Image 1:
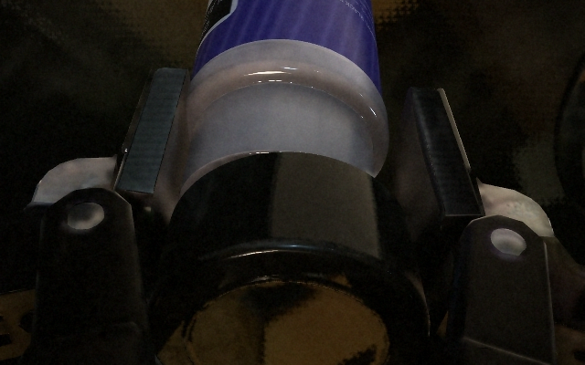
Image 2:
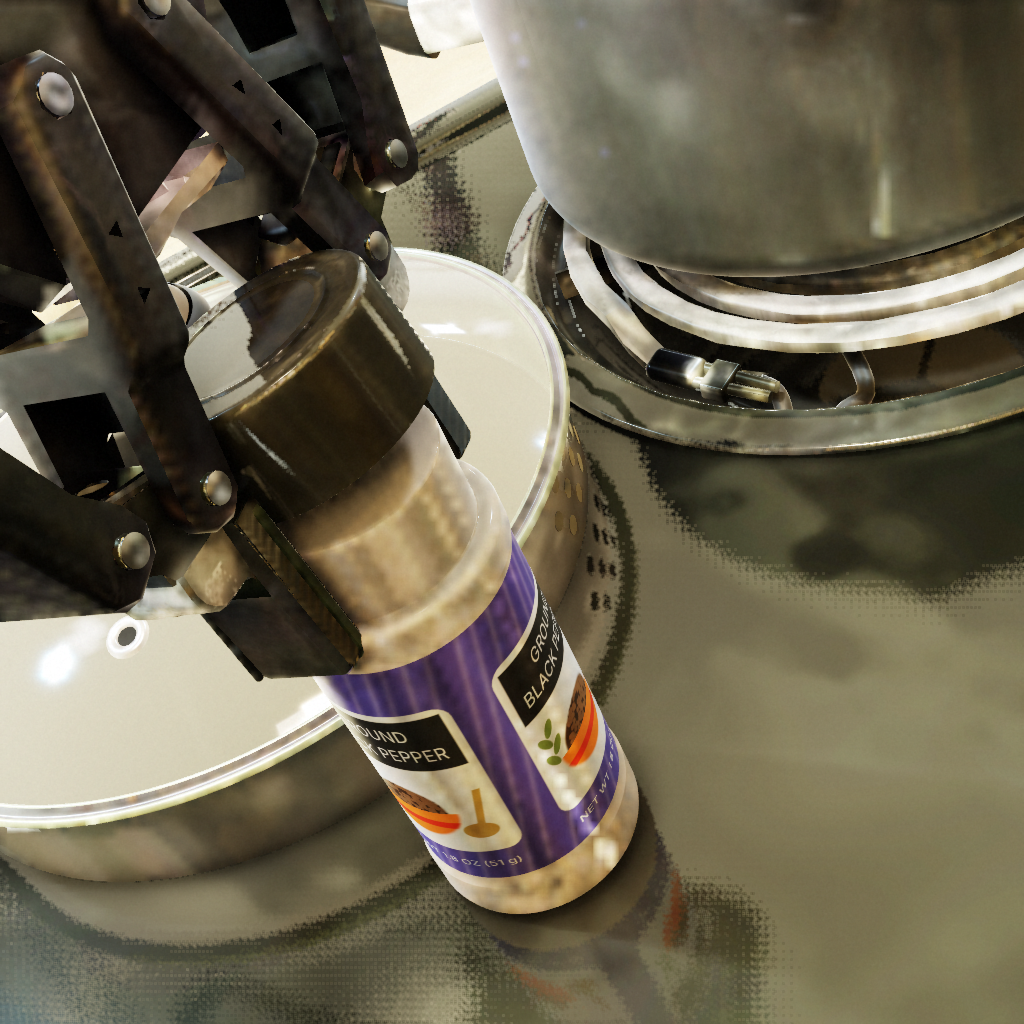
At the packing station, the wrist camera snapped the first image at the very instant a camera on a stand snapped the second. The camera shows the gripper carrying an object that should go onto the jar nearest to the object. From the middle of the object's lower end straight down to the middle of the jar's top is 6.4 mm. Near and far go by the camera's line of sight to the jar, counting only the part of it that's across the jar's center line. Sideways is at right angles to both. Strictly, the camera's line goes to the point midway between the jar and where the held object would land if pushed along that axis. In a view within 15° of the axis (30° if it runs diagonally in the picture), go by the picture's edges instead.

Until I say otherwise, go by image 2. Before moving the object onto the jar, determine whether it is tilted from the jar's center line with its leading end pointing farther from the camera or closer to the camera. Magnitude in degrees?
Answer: 9° closer
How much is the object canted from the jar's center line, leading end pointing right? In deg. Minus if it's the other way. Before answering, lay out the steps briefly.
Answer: Leading end at (321, 430)
20 mm back along its center line: (248, 339)
If it were straight, that would be at (268, 337)
The difference has a component of 18.8 px left
At about 6.44 px/mm, that's 18.8 / 6.44 = 2.9 mm
Its back end leans asin(2.9 / 20) = 8° that way, so its leading end points right
Final answer: 8
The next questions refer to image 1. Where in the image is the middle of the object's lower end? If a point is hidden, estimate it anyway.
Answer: (289, 248)
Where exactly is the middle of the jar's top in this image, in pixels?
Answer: (277, 220)
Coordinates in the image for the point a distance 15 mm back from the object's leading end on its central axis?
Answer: (287, 315)
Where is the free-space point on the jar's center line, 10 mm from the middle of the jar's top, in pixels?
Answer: (274, 265)
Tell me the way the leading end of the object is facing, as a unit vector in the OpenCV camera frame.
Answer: [0.01, -0.62, 0.78]
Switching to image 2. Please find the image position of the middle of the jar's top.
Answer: (332, 468)
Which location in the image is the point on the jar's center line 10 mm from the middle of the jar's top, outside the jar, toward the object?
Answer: (306, 425)
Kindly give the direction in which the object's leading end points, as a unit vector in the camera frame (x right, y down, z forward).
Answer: [0.50, 0.68, 0.54]
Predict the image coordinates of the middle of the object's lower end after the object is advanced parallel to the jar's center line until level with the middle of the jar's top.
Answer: (337, 457)
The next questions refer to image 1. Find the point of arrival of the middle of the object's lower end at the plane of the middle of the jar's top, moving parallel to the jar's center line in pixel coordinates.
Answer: (290, 220)
